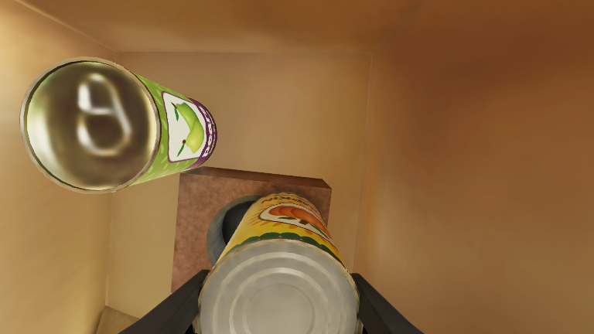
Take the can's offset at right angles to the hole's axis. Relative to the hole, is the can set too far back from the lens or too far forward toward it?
Too far forward toward the lens, 9.8 mm.
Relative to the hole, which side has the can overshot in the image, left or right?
Right
